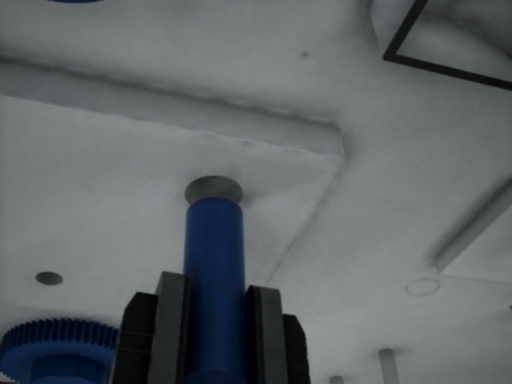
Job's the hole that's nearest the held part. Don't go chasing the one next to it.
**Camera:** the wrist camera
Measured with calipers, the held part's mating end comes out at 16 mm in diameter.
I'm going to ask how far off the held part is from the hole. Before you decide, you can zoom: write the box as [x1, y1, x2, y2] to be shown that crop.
[50, 74, 360, 384]
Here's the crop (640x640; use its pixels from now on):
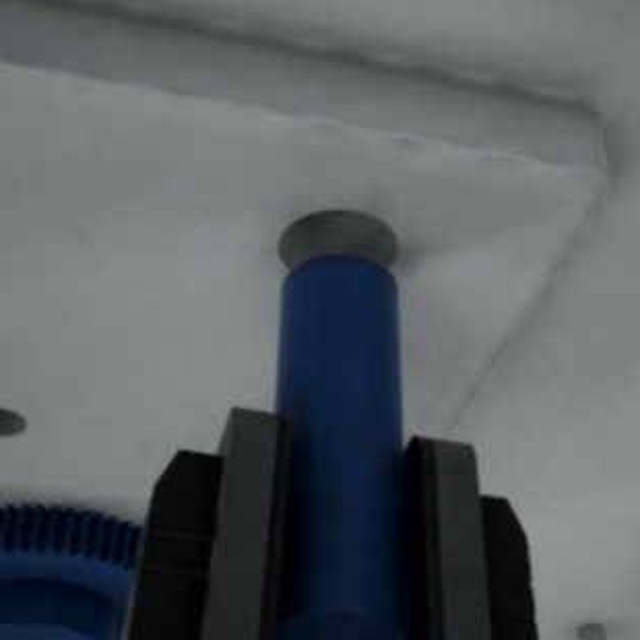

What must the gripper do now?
Swing the held part's back end 4° away from the camera, pivoting on its leading end. Move the held part 1.8 mm away from the camera. Then push it straight in.
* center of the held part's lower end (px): x=340, y=290
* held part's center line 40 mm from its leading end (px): x=335, y=558
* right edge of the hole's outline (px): x=398, y=249
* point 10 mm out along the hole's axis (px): x=338, y=306

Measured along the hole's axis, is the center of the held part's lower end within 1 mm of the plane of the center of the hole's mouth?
no
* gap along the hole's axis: 8.6 mm
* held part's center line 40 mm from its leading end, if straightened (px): x=340, y=570
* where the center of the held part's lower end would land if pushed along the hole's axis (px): x=340, y=241
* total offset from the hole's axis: 1.8 mm
